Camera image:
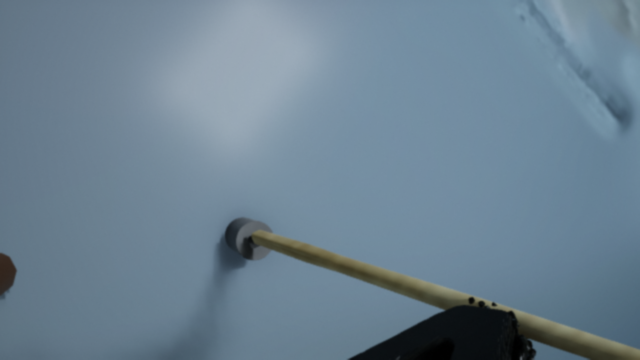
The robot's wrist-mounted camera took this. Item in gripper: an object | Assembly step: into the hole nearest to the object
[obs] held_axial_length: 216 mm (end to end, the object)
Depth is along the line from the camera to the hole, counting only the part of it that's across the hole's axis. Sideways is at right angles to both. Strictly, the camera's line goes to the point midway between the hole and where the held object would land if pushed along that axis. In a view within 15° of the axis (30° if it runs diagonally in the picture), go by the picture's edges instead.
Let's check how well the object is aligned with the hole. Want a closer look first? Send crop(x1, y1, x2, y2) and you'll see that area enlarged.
crop(190, 190, 290, 290)
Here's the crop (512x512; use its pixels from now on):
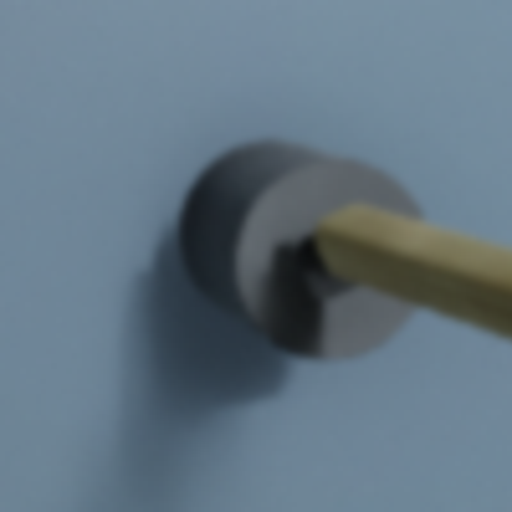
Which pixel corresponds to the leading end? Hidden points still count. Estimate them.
(345, 238)
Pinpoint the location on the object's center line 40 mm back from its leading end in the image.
(485, 285)
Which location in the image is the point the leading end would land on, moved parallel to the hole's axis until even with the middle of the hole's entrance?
(319, 228)
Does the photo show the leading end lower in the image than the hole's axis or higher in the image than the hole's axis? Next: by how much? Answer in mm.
Higher, 2.6 mm
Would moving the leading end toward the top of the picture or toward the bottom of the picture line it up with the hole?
Down
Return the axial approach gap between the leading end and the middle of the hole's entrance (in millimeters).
12.3 mm
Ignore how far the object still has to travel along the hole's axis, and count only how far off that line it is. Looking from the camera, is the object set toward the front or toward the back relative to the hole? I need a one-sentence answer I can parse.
It is set toward the front.
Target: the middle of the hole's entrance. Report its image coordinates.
(335, 259)
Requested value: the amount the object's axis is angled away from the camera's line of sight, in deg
21°
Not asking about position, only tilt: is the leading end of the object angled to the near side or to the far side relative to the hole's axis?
Near side
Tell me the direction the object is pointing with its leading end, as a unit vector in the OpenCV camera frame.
[-0.46, 0.00, 0.89]
